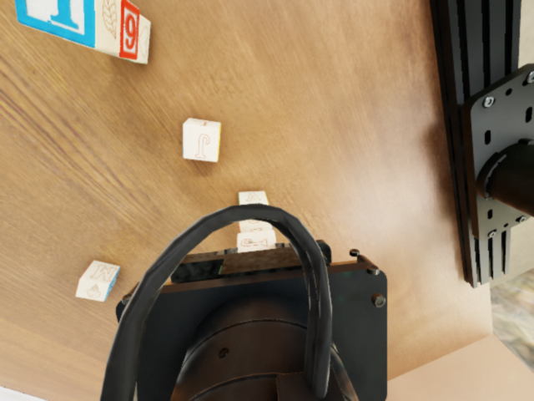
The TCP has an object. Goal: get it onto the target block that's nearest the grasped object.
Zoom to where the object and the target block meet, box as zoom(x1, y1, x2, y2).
zoom(210, 180, 310, 280)
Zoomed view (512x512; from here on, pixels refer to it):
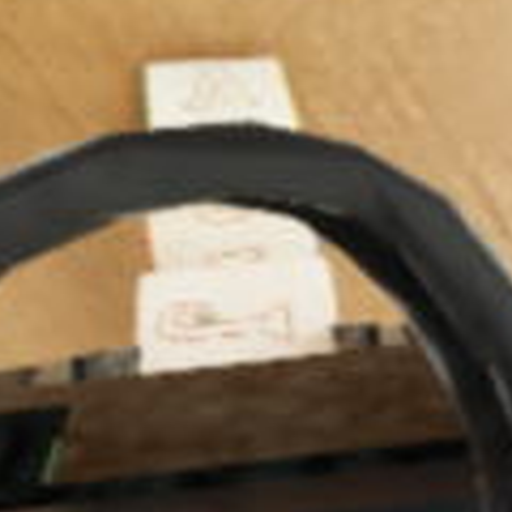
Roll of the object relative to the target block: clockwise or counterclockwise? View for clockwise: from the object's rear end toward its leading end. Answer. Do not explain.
clockwise
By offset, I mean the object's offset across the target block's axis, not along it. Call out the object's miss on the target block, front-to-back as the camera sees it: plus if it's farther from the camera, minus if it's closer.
-7 mm
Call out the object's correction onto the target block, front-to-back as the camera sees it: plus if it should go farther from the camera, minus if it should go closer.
+7 mm
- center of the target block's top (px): [242, 292]
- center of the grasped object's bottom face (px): [240, 333]
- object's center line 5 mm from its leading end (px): [242, 354]
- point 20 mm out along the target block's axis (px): [254, 366]
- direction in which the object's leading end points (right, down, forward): [-0.08, -0.49, 0.87]
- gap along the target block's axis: 19 mm
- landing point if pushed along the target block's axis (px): [229, 265]
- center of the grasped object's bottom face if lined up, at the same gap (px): [254, 362]
